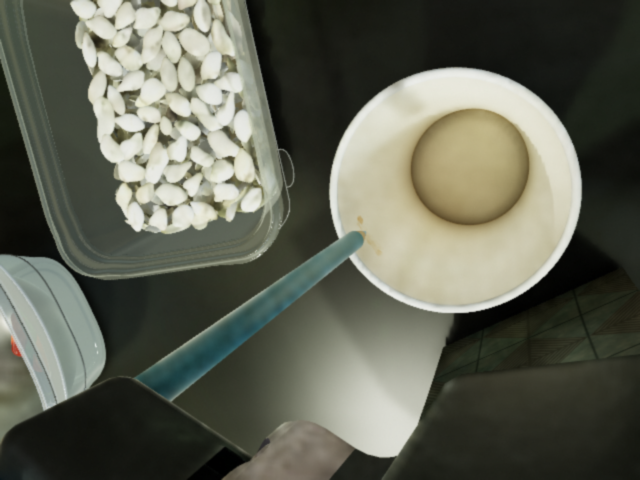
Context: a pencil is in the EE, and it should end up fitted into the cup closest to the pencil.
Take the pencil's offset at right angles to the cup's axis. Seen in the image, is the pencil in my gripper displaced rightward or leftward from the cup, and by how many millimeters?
Leftward, 30 mm
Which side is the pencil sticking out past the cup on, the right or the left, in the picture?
left
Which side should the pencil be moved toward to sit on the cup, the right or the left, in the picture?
right
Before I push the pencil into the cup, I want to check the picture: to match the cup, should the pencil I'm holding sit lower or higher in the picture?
higher
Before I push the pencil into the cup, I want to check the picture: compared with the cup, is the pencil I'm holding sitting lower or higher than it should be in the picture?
lower
